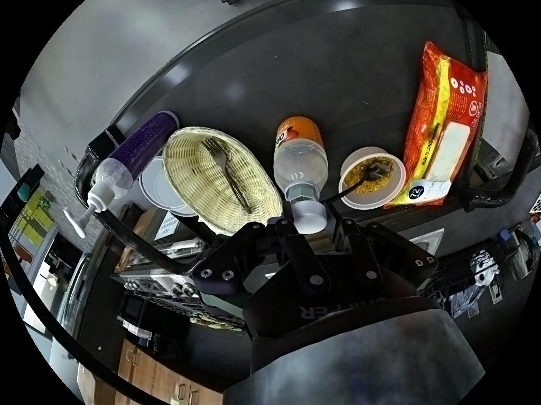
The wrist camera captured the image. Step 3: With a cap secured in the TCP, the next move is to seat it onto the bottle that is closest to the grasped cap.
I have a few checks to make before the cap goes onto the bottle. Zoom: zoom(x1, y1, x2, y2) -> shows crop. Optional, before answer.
zoom(260, 170, 360, 270)
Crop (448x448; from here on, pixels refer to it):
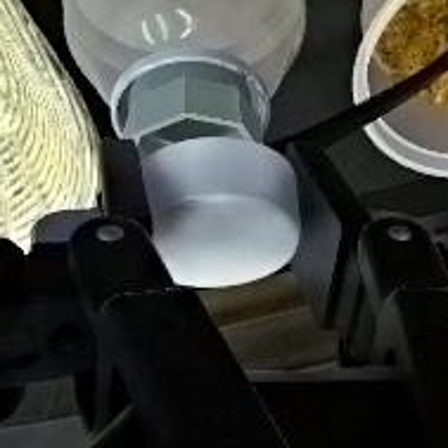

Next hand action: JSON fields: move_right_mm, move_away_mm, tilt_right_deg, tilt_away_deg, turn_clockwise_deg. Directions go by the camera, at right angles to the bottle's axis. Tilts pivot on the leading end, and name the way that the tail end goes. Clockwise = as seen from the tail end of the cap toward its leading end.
{"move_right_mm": -3.3, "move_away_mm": -4.1, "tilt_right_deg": 1, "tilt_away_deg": -6, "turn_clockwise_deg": 0}

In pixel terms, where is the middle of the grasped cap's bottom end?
[211, 188]

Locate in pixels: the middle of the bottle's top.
[193, 164]

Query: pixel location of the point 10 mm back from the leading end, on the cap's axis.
[213, 231]

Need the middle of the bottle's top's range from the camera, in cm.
16.9 cm

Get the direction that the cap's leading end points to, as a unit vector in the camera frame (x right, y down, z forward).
[0.07, -0.79, 0.60]

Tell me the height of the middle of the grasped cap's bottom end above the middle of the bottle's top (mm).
3 mm

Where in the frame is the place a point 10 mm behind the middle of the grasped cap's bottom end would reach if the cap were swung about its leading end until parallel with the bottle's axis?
[214, 228]

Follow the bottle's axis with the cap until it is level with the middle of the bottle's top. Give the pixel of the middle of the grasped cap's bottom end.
[210, 176]

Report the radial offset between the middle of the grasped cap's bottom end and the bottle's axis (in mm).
5 mm
